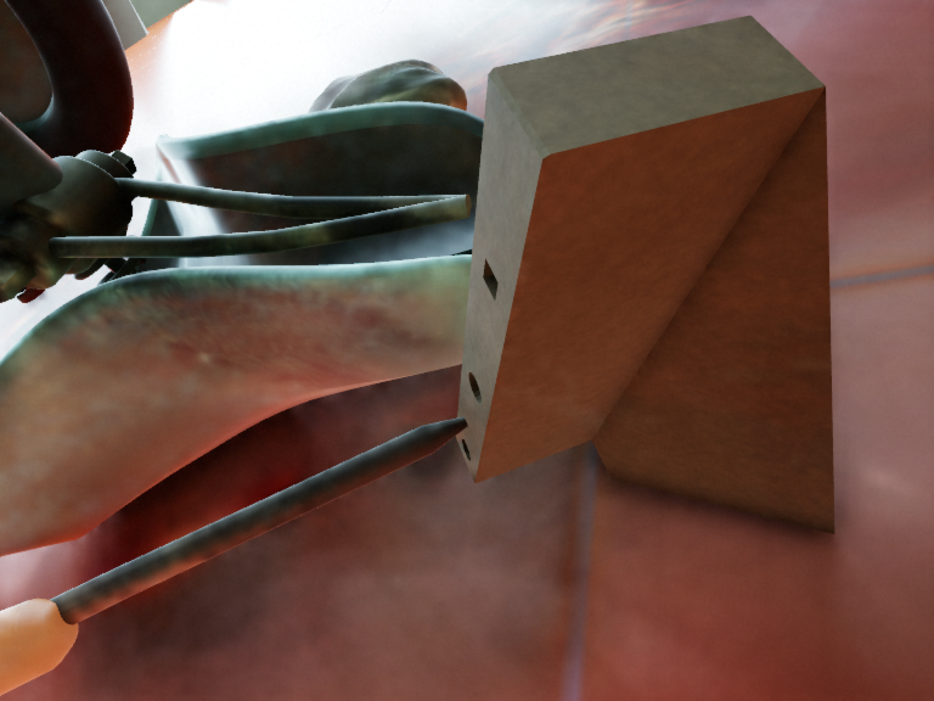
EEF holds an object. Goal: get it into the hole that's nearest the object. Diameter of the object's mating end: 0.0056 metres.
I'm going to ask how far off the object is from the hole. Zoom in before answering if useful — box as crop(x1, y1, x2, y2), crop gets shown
crop(240, 300, 520, 580)
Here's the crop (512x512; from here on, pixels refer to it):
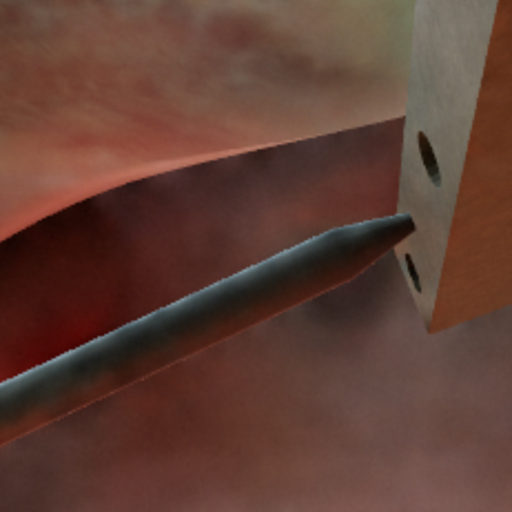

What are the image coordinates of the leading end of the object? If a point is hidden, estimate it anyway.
[412, 221]

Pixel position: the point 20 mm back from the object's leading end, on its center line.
[234, 302]

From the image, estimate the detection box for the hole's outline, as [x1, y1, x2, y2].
[417, 130, 440, 188]

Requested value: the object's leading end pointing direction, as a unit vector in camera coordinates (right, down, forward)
[0.91, -0.40, 0.14]

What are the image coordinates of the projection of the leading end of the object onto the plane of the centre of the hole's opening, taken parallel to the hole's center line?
[440, 211]

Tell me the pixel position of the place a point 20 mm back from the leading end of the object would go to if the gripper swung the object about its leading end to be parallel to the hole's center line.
[227, 286]

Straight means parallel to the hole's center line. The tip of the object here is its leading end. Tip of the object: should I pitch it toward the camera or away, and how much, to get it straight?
Away, 5°

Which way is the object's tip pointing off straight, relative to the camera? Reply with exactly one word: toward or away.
toward
